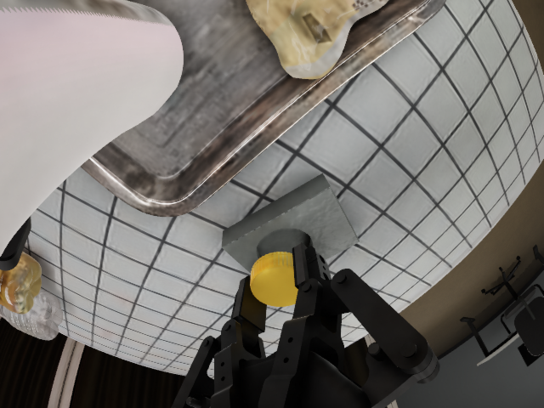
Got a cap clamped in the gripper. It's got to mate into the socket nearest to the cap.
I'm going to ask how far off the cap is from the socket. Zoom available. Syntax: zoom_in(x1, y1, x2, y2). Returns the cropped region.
zoom_in(210, 190, 330, 310)
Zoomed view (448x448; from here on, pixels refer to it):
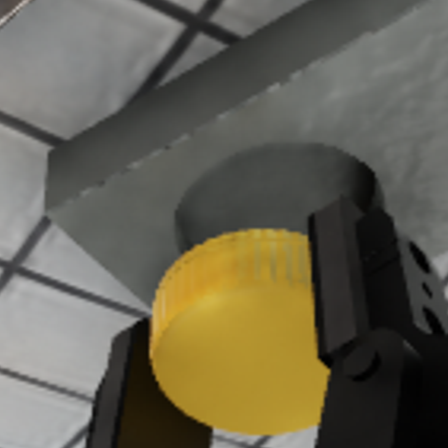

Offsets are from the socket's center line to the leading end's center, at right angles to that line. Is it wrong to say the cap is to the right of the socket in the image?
Yes

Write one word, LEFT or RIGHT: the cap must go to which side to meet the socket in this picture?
RIGHT

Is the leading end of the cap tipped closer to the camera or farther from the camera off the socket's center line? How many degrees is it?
Farther, 9°

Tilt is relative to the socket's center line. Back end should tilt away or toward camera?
away

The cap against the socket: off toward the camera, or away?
away
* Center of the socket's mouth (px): x=280, y=224
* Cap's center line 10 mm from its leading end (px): x=263, y=353
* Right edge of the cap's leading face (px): x=372, y=301
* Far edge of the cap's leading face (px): x=276, y=388
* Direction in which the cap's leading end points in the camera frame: [0.02, -0.44, 0.90]
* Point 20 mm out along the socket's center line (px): x=296, y=302
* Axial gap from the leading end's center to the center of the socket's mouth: 19.1 mm
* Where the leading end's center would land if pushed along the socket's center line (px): x=250, y=240
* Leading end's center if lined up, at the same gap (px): x=295, y=298
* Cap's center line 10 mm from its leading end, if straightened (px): x=270, y=358
